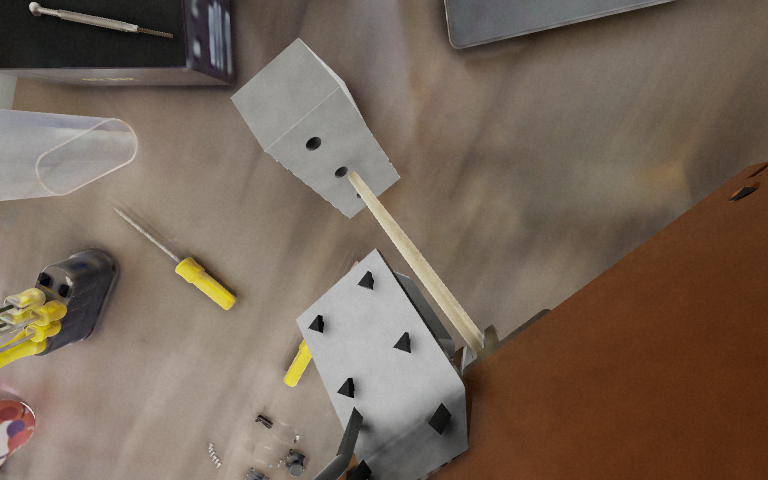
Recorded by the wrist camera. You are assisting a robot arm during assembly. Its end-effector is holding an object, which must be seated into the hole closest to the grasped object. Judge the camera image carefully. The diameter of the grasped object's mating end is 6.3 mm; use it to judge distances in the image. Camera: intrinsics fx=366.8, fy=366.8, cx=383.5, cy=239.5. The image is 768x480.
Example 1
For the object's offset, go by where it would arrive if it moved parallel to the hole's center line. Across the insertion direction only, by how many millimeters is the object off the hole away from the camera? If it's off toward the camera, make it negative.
-2 mm
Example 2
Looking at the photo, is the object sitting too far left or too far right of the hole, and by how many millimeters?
Too far right, 4 mm
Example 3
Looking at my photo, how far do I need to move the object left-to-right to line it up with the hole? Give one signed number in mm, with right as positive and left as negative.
-4 mm
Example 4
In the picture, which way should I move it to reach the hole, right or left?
left
